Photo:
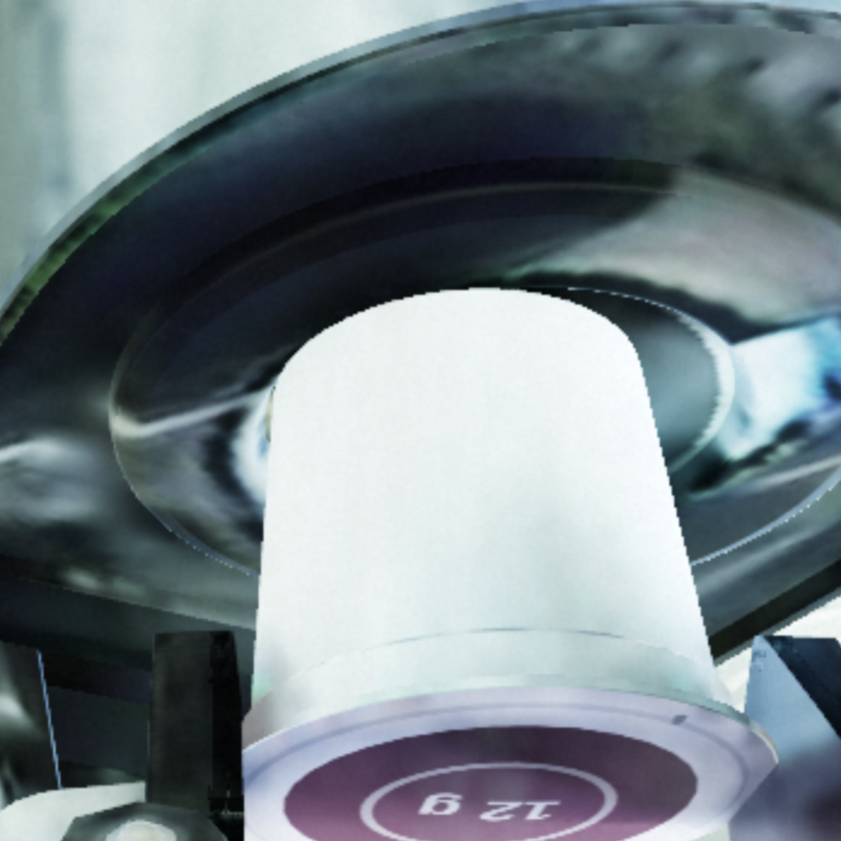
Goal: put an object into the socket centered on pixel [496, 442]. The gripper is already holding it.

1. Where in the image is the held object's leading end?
(453, 389)

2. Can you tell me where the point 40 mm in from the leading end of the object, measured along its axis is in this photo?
(485, 757)

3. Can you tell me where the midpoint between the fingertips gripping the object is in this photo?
(475, 724)

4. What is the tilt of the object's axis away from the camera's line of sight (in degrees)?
58 degrees

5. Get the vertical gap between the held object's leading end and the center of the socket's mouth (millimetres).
2.7 mm

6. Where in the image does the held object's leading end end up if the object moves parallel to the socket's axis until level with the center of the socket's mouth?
(451, 367)

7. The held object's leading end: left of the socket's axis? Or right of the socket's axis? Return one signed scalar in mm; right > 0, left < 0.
-3.9

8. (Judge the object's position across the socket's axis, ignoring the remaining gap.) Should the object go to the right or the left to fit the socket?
It should go to the right.

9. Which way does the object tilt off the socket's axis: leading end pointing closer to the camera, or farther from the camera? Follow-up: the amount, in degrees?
closer, 1 degree

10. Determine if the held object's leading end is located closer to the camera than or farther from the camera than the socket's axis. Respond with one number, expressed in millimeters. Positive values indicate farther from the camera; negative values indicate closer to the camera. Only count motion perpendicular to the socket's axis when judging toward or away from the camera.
-15.6
